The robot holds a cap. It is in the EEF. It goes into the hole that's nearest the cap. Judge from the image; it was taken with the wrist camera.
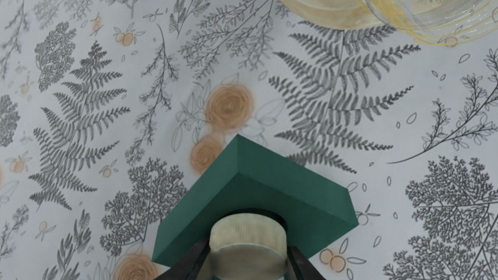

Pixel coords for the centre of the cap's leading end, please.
(248, 236)
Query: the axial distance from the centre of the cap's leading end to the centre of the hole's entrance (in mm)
3.6 mm
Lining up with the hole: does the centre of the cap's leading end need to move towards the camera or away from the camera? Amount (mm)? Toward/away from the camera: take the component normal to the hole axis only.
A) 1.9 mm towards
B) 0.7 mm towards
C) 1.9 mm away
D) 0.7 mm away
C
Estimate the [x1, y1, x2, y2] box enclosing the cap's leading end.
[210, 213, 285, 256]
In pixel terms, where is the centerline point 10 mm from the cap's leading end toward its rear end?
(247, 258)
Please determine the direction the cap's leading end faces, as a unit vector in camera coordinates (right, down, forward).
[0.05, -0.65, 0.76]
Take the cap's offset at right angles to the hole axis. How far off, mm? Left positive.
1.0 mm
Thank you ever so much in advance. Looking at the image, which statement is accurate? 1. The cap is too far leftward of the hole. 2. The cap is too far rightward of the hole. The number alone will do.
1
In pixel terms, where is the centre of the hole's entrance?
(250, 231)
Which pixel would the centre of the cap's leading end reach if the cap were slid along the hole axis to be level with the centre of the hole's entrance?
(248, 228)
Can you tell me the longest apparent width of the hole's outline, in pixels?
75 px
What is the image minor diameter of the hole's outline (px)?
43 px
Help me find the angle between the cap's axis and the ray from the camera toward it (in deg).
56°
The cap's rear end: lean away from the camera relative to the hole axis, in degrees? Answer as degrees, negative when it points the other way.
-1
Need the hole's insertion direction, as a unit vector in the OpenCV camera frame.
[-0.02, -0.66, 0.75]
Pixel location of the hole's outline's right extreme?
(288, 230)
